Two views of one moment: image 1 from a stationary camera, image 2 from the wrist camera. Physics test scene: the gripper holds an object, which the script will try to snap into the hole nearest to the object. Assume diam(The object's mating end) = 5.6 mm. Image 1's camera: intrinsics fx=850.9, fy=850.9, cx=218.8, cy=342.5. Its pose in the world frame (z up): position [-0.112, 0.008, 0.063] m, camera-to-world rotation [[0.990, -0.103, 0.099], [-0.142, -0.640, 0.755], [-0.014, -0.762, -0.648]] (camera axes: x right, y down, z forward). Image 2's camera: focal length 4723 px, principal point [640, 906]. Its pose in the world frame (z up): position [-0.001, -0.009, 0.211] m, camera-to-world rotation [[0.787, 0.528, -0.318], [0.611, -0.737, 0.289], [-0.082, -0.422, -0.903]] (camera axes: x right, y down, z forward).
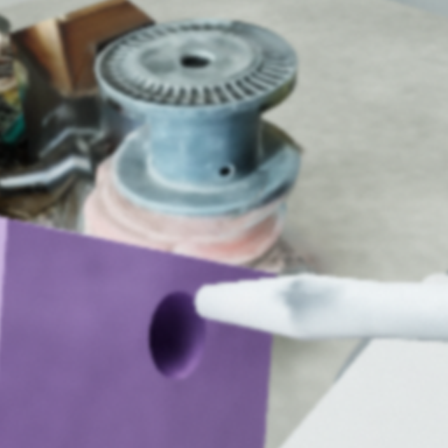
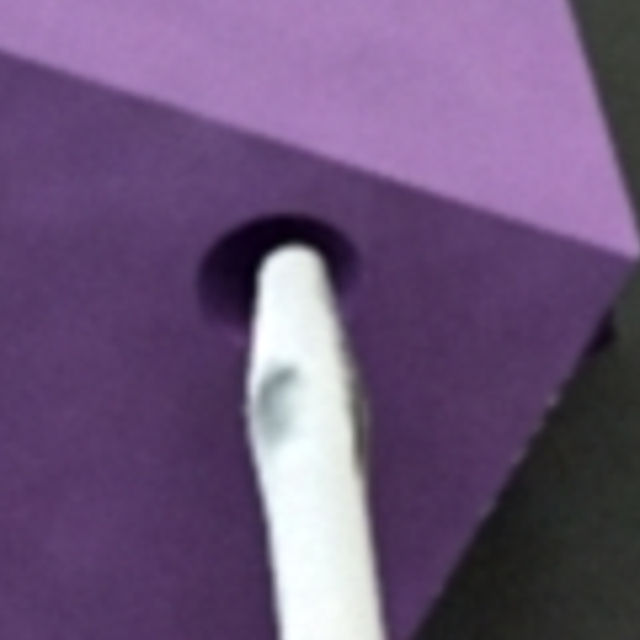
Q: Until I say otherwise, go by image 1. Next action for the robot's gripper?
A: Swing the object's back end 4° to the far side, pivoting on its leading end. Shift the object 3.3 mm toward the bottom of the picture and 1.2 mm to the far side. Then push it straight in.
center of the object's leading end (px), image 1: [205, 301]
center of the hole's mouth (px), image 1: [178, 335]
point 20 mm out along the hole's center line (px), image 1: [363, 347]
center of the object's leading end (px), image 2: [293, 274]
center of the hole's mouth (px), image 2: [280, 283]
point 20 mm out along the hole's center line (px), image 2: [332, 531]
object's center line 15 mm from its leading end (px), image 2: [315, 455]
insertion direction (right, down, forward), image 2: [-0.18, -0.68, 0.71]
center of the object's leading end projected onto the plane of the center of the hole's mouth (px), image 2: [283, 225]
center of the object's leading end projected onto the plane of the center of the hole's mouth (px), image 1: [172, 300]
